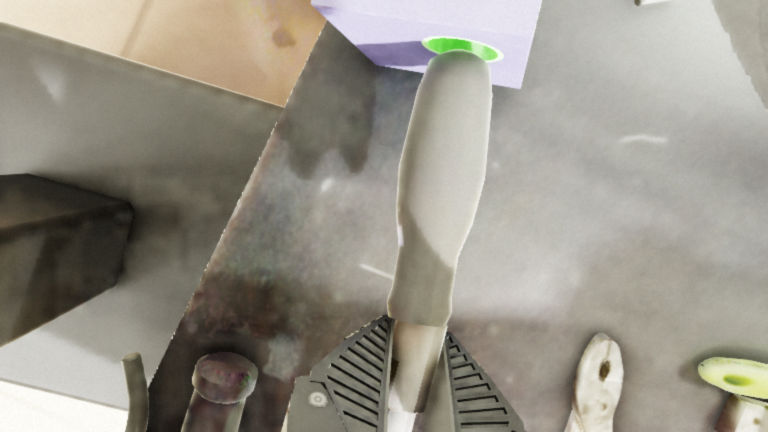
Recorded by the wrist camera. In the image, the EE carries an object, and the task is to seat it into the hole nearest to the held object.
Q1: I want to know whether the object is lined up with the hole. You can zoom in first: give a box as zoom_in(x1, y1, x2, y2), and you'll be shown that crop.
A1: zoom_in(300, 0, 670, 370)
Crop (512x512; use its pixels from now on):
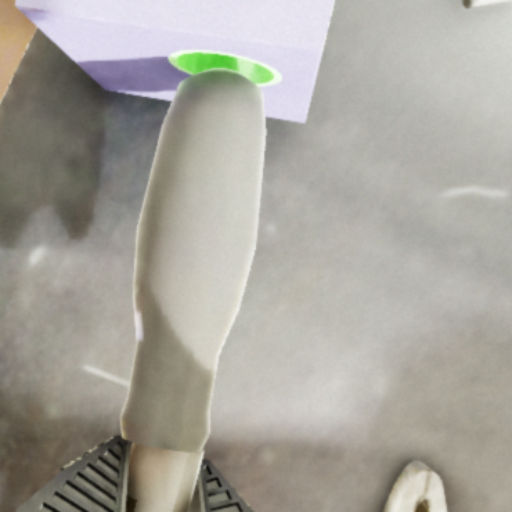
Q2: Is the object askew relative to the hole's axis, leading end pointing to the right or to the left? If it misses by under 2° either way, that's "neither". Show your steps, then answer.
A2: Leading end at [224, 79]
50 mm back along its center line: [190, 244]
If it were straight, that would be at [186, 247]
The difference has a component of 3.5 px to the right
At about 3.43 px/mm, that's 3.5 / 3.43 = 1.0 mm
Its back end leans asin(1.0 / 50) = 1° that way, so its leading end points to the left
Final answer: neither
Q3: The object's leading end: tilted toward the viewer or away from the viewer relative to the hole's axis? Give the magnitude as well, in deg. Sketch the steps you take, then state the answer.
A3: If it were straight, the object would be seen about 77° from end-on
It's seen about 64° from end-on
Its back end leans 77 - 64 = 13° toward the viewer, so its leading end points away from the viewer
Final answer: 13° away
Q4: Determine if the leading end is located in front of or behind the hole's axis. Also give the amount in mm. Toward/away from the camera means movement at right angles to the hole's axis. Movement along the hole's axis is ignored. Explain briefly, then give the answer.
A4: Leading end at [224, 79], hole at [224, 69]
Gap along the axis ≈ 2.2 mm
Pushed straight in, it lands at [226, 71]
Its miss has a component of 1.7 px away from the viewer
Scale that way ≈ 0.9 px/mm
Offset = 1.7 / 0.9 = 1.9 mm
Final answer: 1.9 mm behind
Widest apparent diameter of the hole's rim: 101 px
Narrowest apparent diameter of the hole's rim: 26 px
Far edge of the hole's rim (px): [221, 81]
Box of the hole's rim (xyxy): [175, 52, 274, 84]
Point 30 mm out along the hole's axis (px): [200, 173]
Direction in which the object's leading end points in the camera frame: [0.21, -0.97, 0.10]
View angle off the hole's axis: 76°
